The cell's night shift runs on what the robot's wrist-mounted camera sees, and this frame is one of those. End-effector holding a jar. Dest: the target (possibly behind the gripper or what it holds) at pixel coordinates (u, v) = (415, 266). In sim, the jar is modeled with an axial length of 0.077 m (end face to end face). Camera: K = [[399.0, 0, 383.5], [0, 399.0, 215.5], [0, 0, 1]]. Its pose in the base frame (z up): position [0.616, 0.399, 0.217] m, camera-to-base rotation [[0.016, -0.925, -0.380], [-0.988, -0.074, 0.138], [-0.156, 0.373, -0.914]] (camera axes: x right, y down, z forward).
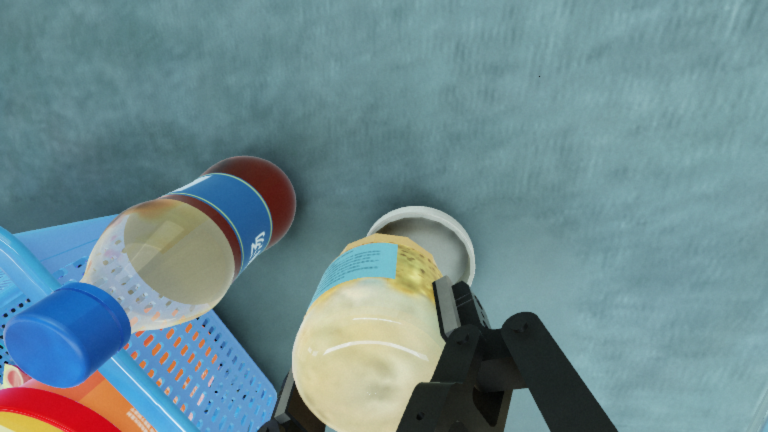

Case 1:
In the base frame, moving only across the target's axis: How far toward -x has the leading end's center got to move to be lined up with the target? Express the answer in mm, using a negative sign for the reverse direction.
0.6
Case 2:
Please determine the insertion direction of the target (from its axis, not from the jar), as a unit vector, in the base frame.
[0.00, 0.00, -1.00]
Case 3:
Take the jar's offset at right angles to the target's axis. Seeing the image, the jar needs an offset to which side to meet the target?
The right
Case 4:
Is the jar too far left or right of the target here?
left
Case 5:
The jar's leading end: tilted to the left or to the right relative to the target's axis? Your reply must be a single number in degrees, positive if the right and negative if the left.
-5
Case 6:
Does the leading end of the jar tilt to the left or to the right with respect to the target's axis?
Left
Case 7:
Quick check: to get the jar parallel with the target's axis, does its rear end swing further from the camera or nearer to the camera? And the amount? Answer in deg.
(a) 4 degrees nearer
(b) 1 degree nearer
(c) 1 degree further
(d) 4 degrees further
d
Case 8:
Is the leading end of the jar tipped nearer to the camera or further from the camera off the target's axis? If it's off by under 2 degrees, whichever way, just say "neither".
Further
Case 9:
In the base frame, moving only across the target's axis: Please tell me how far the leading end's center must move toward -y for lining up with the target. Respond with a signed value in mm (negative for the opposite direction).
14.6
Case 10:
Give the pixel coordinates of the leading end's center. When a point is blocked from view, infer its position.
(385, 286)
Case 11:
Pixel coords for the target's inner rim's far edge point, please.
(405, 309)
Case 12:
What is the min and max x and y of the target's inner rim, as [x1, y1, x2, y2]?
[364, 217, 470, 310]
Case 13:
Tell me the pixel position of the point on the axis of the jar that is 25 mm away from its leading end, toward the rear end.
(382, 311)
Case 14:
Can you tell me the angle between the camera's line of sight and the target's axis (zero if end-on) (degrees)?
30
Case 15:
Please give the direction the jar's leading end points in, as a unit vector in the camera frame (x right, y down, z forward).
[0.06, -0.32, 0.95]
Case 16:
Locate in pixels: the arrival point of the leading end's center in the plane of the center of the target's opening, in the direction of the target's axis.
(392, 263)
